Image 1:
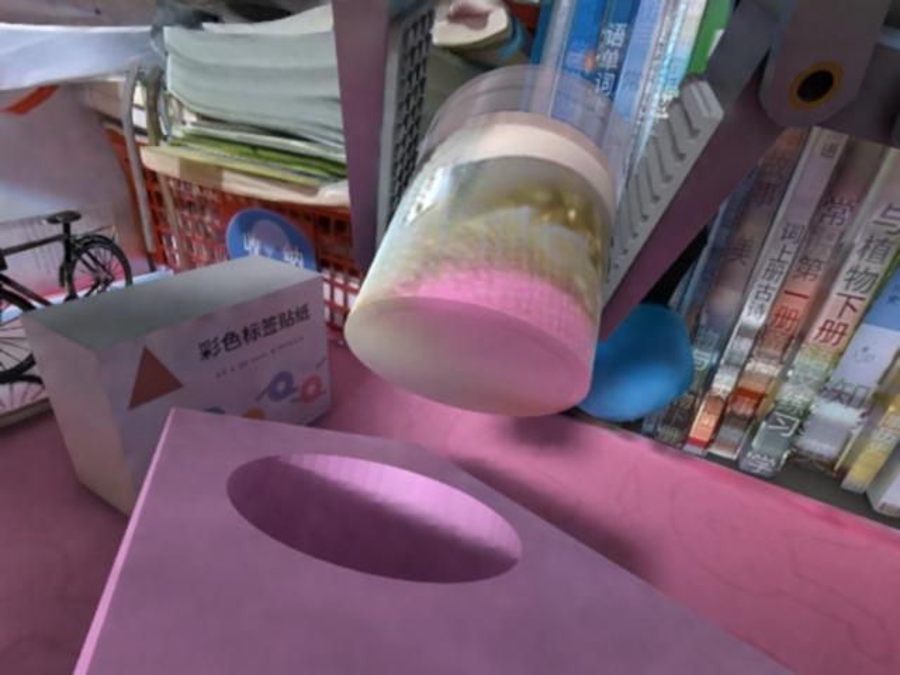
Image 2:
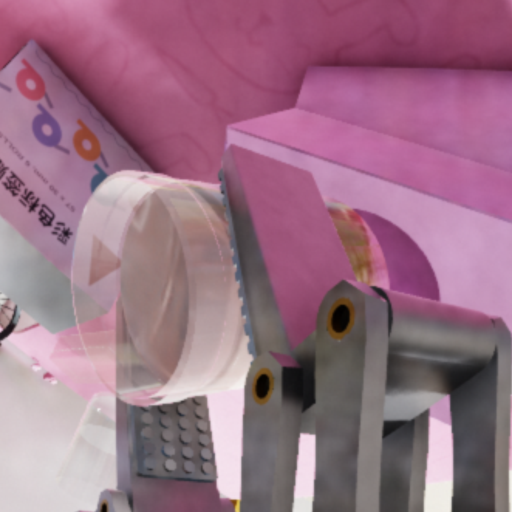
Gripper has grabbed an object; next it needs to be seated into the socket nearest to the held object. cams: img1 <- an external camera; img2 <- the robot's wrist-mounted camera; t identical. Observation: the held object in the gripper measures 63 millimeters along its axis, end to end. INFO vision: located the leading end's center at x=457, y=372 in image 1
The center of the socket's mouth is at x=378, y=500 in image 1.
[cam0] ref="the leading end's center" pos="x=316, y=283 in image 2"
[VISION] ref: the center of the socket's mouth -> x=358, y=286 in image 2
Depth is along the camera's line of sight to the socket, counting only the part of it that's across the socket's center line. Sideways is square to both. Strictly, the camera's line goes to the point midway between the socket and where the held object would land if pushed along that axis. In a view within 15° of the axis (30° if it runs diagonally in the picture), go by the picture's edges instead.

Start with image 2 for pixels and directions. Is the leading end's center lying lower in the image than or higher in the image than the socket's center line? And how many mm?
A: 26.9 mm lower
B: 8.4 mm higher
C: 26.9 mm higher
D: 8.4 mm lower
B

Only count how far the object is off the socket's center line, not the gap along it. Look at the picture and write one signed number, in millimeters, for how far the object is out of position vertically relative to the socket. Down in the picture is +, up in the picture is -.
-8.4 mm

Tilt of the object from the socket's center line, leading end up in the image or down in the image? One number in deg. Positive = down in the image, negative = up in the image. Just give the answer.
22

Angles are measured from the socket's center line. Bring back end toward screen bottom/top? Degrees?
Toward screen bottom, 22°

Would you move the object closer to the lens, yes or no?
No
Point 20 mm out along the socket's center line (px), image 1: x=405, y=396
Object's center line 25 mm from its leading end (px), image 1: x=486, y=277
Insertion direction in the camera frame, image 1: [-0.24, 0.97, -0.08]
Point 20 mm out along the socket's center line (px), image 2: x=327, y=310
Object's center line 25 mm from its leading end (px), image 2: x=249, y=285
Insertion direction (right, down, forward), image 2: [0.60, -0.19, 0.78]
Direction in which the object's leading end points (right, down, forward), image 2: [0.76, 0.12, 0.63]
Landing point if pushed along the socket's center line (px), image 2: x=359, y=253
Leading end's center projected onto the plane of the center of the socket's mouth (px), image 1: x=426, y=500
